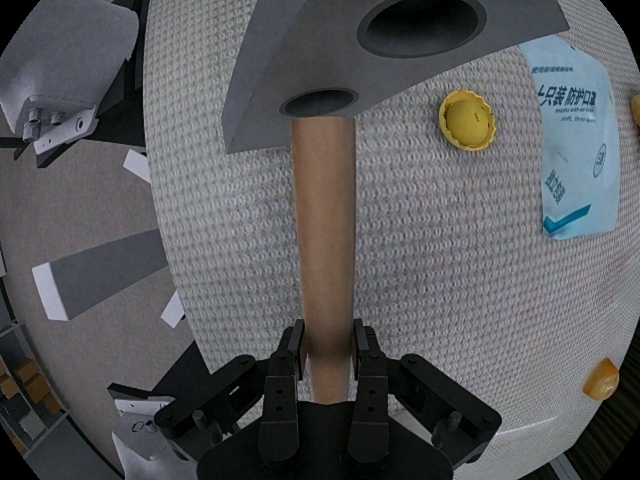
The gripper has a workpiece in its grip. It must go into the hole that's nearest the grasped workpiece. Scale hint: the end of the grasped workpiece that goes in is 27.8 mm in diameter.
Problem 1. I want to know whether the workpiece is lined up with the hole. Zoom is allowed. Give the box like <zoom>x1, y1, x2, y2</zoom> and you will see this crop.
<zoom>110, 50, 460, 400</zoom>
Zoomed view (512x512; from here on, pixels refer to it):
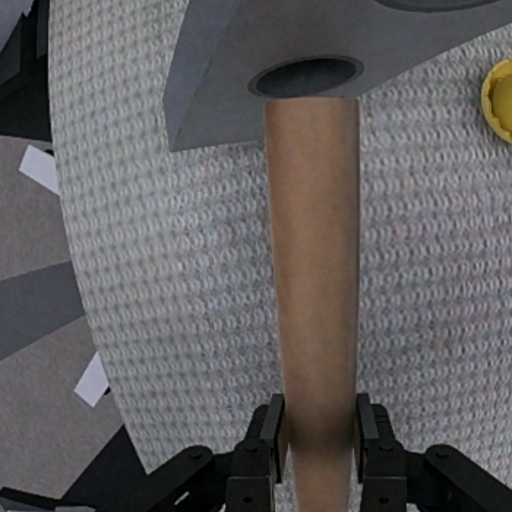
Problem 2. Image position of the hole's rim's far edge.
(309, 92)
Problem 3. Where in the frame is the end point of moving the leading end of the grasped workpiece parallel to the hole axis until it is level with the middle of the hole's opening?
(307, 83)
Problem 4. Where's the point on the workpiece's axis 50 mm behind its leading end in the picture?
(316, 260)
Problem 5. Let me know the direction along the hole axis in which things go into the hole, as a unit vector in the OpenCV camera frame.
[-0.18, -0.97, -0.19]
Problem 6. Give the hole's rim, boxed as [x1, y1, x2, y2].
[255, 58, 356, 95]
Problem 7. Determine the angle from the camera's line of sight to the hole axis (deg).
71°
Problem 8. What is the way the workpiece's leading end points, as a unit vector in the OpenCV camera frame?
[-0.04, -0.92, -0.40]
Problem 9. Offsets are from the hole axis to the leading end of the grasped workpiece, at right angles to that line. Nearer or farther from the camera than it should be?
farther
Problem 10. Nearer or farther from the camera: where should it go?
nearer
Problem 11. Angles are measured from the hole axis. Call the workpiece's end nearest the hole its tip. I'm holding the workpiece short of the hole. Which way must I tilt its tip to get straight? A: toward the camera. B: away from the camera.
B
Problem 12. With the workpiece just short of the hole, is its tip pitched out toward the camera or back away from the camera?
Out toward the camera
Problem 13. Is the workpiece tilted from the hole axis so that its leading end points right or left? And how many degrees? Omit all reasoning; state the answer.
right, 9°
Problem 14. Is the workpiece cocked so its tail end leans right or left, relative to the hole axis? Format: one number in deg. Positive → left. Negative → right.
9
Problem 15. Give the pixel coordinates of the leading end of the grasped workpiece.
(311, 100)
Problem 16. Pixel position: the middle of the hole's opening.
(306, 78)
